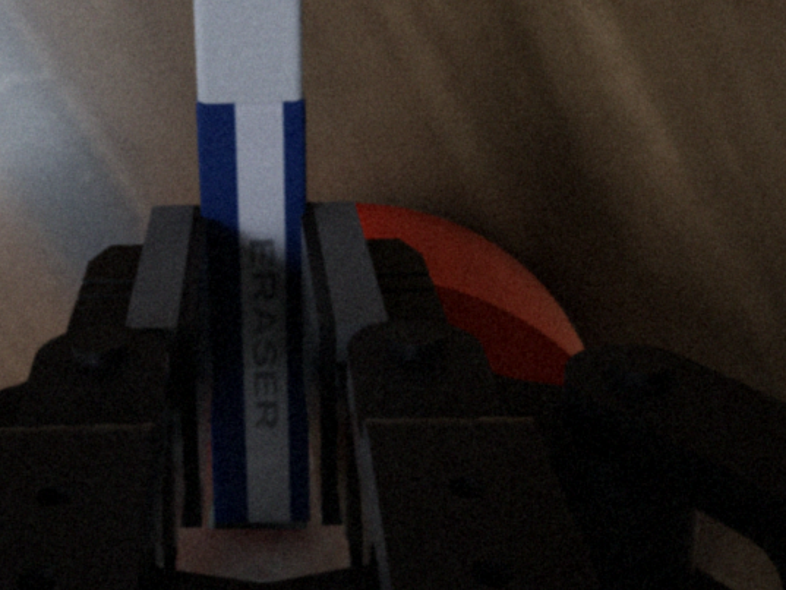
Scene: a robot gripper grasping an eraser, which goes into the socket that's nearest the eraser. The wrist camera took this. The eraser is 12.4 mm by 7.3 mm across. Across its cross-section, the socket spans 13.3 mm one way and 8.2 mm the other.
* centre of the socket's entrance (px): [258, 513]
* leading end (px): [261, 506]
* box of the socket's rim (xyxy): [207, 498, 308, 529]
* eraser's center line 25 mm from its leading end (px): [257, 340]
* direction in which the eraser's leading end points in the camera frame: [0.04, 0.93, 0.37]
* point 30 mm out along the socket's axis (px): [251, 303]
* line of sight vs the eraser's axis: 52°
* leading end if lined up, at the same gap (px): [257, 491]
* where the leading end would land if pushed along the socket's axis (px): [262, 529]
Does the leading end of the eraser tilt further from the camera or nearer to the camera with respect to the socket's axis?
further
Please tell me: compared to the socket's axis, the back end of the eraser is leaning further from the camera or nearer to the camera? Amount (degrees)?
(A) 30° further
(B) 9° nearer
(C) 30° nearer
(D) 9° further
B
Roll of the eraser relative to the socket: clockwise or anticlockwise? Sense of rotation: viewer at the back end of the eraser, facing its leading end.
anticlockwise
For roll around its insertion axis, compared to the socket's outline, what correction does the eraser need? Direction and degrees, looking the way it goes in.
Clockwise 4°
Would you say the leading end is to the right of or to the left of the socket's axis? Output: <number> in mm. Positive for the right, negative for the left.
0
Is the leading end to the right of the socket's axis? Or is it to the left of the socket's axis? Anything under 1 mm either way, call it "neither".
neither
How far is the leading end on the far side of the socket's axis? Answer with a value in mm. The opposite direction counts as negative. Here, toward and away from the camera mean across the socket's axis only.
-4
